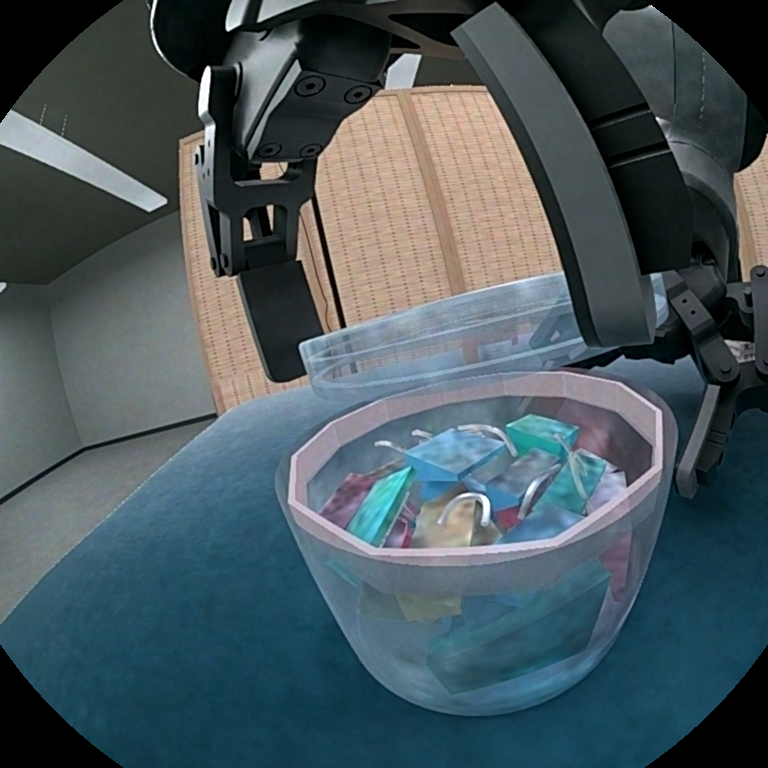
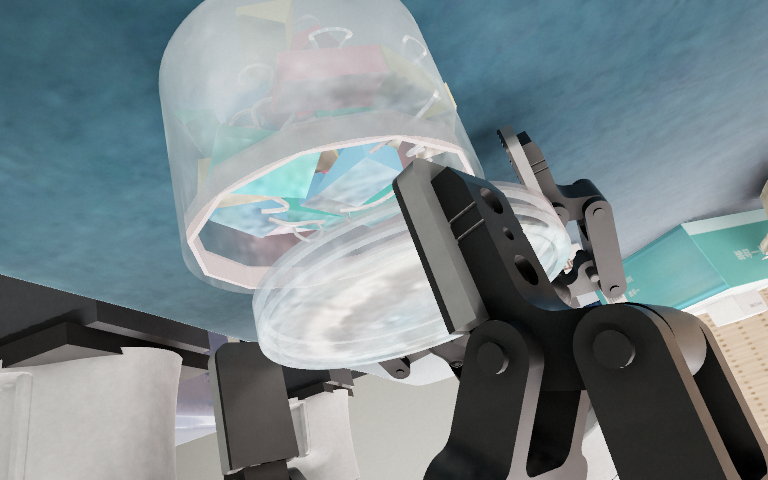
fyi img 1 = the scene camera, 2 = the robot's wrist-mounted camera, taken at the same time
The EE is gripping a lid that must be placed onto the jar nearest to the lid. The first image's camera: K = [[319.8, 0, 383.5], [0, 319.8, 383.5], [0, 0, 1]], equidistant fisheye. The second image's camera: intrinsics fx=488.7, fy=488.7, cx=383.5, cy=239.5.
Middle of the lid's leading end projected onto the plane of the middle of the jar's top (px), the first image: (496, 395)
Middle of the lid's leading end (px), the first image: (487, 334)
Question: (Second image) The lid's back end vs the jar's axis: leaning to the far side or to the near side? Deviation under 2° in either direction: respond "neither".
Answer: Near side
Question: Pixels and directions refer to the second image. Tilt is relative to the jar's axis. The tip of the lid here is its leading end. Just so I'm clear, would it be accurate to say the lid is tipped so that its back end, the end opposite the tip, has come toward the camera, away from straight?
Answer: Yes
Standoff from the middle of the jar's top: 18.6 mm
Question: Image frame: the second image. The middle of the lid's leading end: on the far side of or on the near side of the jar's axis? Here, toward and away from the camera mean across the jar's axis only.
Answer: Far side
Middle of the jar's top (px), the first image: (471, 421)
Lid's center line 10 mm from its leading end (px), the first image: (478, 300)
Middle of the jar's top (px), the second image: (341, 229)
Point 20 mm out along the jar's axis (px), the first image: (458, 342)
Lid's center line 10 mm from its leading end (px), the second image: (417, 303)
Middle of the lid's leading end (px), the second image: (408, 276)
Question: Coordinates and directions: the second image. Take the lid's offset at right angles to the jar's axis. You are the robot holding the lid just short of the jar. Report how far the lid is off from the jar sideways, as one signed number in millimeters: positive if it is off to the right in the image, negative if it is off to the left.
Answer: +16.1 mm
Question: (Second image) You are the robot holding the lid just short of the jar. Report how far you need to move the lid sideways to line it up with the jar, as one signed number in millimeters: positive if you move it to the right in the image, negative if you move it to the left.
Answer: -16.1 mm
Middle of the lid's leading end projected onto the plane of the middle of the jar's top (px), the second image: (391, 228)
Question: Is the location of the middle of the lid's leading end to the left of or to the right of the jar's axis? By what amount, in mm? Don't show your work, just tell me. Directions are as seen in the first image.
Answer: Right, 7.7 mm
